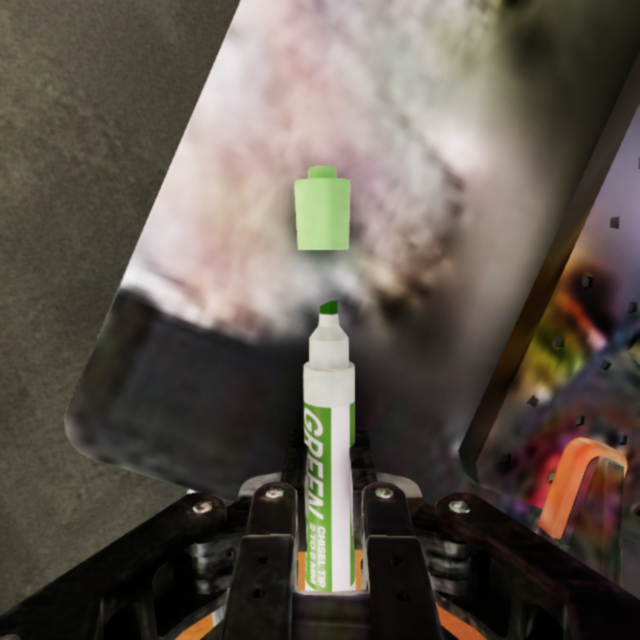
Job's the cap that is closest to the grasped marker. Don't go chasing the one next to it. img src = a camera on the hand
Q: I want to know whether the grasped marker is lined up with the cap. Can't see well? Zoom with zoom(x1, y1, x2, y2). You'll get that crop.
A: zoom(270, 210, 450, 390)
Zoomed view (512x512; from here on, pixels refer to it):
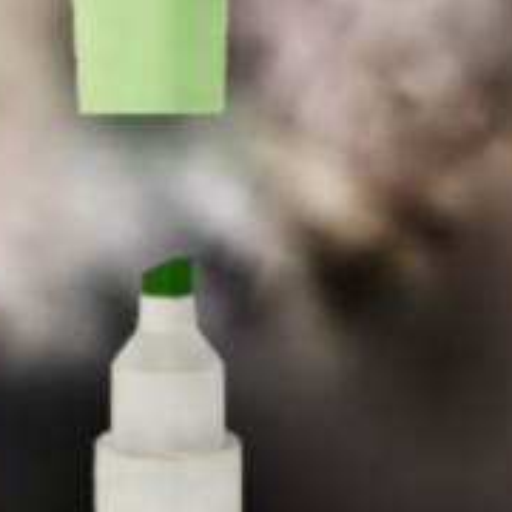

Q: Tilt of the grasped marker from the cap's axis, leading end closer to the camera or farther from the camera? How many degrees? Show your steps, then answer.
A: If it were straight, the grasped marker would be seen about 96° from end-on
It's seen about 96° from end-on
Its tail end leans 96 - 96 = 0°
So: 0°
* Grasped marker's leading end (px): (170, 256)
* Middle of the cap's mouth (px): (151, 112)
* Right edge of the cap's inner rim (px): (208, 111)
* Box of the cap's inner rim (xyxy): [95, 111, 207, 113]
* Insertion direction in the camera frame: [-0.02, -0.99, -0.14]
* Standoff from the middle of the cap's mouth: 16.3 mm
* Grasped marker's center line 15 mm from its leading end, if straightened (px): (172, 385)
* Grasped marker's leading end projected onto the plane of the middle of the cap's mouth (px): (168, 112)
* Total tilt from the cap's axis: 1°
